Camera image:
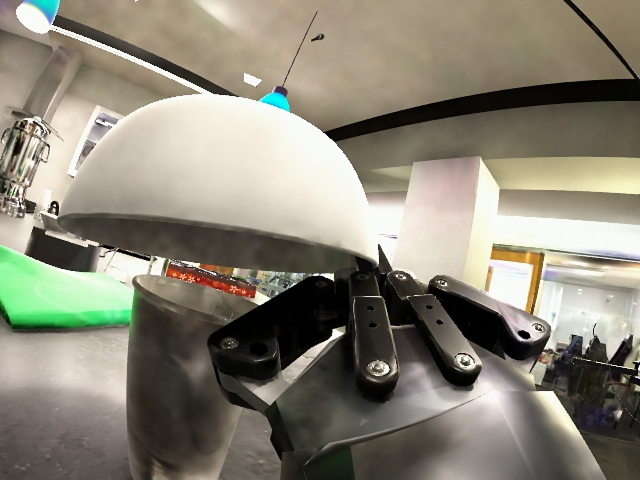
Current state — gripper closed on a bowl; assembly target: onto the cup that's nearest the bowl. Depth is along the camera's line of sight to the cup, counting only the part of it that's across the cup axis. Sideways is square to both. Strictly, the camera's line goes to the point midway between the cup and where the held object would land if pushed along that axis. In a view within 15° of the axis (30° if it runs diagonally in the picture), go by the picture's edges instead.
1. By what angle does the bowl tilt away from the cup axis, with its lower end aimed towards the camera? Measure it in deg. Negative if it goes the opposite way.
+7
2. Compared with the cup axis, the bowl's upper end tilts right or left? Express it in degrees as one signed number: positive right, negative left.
-9
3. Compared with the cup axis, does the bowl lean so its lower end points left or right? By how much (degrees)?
9° right
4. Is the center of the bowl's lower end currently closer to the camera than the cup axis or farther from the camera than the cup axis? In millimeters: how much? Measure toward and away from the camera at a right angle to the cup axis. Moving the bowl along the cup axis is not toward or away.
Hard to tell from this view: somewhere between 26 mm closer and 11 mm closer. A closer look or another angle would help.
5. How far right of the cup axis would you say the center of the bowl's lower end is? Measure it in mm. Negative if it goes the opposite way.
0
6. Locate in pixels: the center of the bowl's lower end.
[216, 256]
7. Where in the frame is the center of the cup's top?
[205, 296]
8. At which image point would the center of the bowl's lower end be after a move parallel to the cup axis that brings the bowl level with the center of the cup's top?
[204, 301]
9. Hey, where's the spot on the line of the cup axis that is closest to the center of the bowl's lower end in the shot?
[216, 255]
